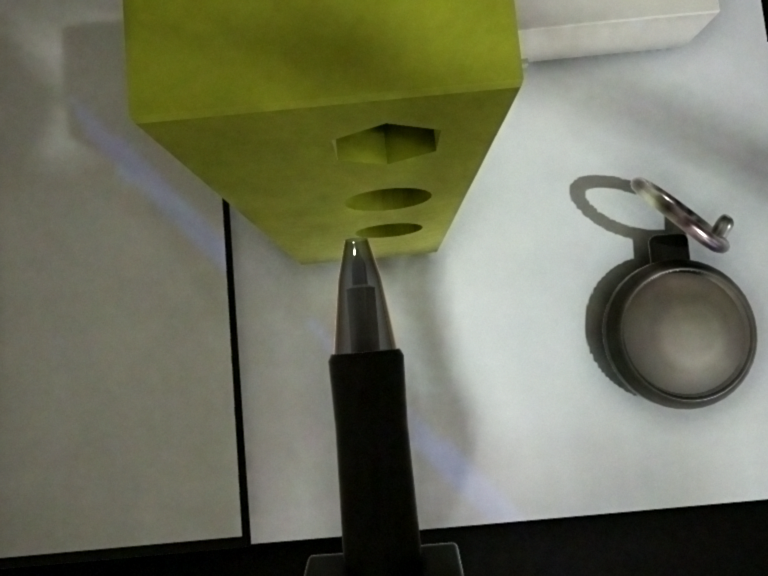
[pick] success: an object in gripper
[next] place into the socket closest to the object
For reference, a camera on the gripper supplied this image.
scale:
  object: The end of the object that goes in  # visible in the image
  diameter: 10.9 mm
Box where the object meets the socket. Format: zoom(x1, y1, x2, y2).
zoom(170, 80, 580, 490)
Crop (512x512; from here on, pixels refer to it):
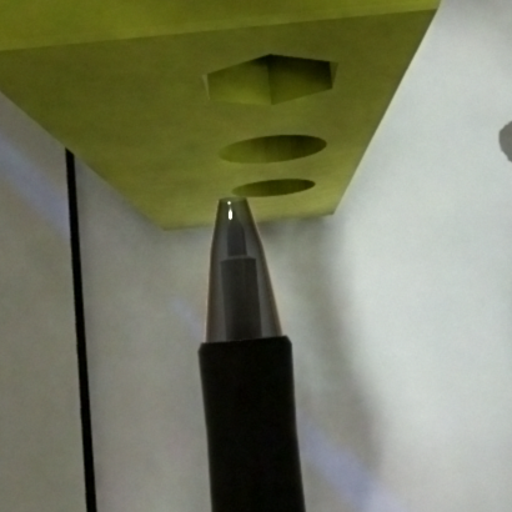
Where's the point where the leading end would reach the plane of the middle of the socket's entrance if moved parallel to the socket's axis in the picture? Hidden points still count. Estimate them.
(229, 161)
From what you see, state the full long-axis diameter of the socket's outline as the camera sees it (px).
110
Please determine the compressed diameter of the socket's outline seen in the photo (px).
27
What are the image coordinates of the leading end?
(232, 199)
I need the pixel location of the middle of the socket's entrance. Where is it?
(272, 150)
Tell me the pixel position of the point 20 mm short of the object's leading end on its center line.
(246, 364)
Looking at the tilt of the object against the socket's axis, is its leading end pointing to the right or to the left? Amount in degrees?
0°
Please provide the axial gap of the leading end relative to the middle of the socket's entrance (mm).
5
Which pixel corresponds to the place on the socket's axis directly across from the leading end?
(276, 190)
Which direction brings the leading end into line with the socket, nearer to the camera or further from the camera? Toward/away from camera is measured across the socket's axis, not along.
Nearer
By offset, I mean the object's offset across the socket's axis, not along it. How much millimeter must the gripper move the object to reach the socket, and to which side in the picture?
5 mm to the right
